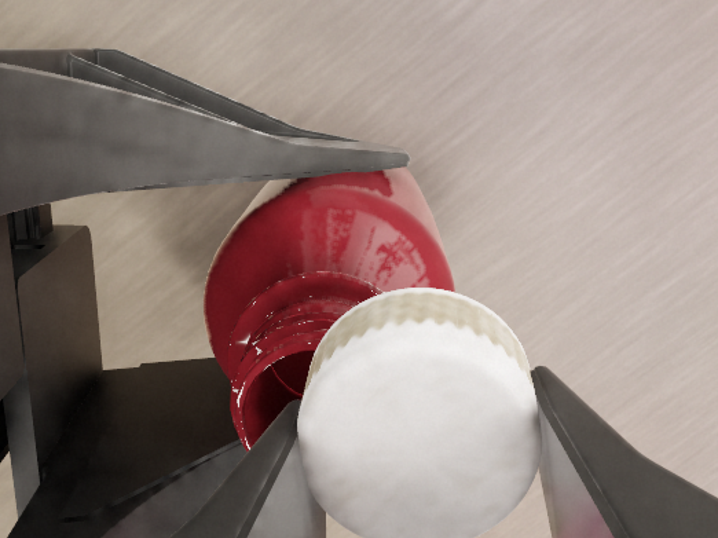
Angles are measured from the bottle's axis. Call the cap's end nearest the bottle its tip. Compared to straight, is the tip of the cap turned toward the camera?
Yes

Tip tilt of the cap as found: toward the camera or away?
As found, the tip is tilted 4.4° toward the camera.

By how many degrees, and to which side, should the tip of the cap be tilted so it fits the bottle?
3.2° to the left

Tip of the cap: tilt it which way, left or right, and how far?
3.2° to the left

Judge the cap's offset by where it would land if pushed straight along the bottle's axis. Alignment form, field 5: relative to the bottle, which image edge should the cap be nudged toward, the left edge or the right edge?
Left edge

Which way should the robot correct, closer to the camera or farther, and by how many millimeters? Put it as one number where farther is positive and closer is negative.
+10 mm
